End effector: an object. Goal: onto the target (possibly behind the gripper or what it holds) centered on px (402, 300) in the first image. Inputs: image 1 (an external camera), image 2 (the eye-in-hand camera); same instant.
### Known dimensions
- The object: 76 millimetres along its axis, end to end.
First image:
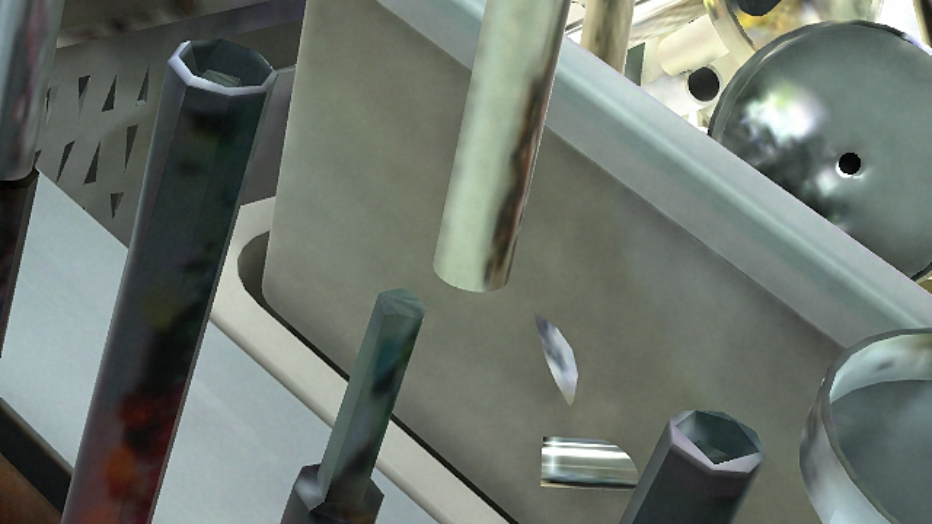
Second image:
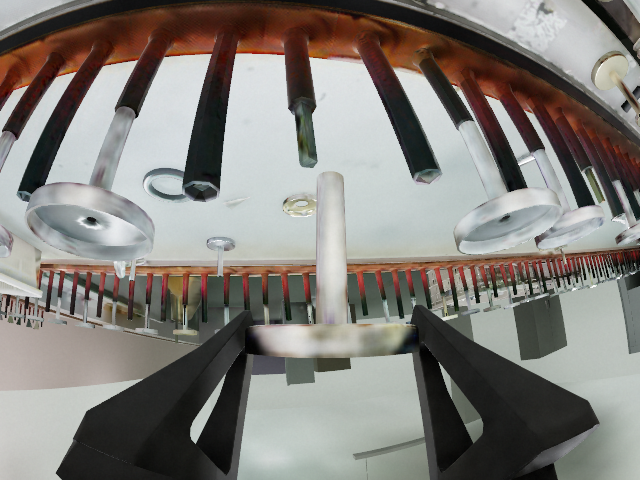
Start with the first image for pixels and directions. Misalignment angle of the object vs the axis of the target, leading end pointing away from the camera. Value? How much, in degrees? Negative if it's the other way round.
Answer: -1
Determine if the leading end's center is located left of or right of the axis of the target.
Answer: Right
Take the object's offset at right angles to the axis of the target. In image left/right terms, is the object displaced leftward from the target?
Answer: No
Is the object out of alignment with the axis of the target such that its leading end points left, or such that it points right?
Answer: Right
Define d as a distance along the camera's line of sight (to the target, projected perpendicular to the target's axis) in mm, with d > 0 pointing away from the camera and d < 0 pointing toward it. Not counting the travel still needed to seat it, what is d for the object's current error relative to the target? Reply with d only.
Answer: -2.2
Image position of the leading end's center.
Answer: (471, 270)
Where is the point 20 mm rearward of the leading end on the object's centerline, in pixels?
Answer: (494, 162)
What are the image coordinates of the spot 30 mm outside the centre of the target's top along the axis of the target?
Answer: (448, 145)
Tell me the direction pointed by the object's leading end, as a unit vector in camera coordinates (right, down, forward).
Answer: [-0.18, 0.84, 0.51]
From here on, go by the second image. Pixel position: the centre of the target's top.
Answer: (308, 164)
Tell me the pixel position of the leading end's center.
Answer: (330, 178)
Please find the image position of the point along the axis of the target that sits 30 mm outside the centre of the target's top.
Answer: (312, 220)
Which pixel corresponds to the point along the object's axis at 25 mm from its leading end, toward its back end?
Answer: (330, 229)
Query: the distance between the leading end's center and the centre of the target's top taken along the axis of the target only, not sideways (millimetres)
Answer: 10.7 mm
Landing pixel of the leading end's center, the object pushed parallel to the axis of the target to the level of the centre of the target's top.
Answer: (327, 160)
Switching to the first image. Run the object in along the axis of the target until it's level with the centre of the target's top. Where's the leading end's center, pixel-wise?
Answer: (454, 324)
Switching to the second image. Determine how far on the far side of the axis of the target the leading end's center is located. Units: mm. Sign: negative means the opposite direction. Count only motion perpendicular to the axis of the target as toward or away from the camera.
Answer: -1.6
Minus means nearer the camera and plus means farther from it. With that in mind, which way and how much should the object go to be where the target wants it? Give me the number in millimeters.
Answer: +1.6 mm
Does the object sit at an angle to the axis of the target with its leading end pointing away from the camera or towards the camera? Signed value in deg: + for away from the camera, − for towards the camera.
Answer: -1
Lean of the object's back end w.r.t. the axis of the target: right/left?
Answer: Left
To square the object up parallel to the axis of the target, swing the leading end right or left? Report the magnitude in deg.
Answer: Left, 5 degrees
